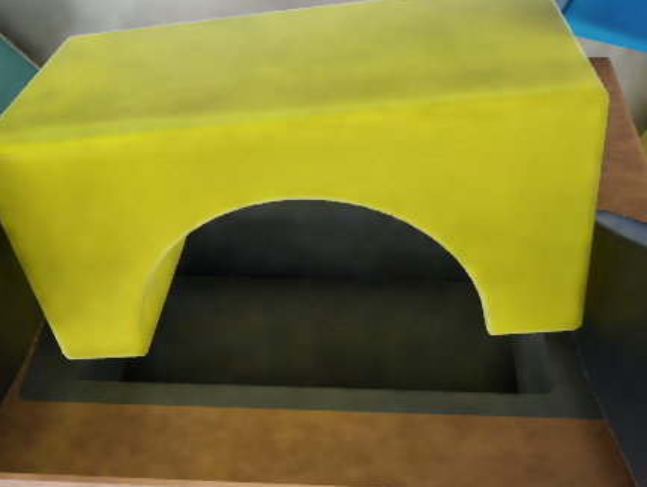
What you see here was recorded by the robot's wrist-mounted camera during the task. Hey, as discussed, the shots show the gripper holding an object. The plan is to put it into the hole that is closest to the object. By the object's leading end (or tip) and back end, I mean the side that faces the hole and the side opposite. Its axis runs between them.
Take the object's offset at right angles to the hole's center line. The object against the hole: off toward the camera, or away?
toward the camera

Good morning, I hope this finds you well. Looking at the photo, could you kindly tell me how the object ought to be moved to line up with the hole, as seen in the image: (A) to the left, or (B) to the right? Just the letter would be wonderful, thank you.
A

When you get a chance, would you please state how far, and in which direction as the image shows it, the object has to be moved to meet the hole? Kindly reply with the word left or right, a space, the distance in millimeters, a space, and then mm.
left 1 mm

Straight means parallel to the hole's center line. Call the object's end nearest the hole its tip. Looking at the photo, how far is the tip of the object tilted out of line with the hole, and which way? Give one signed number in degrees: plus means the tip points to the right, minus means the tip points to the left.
5°

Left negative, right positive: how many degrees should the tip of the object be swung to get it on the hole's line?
-5°

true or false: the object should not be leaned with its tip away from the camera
false
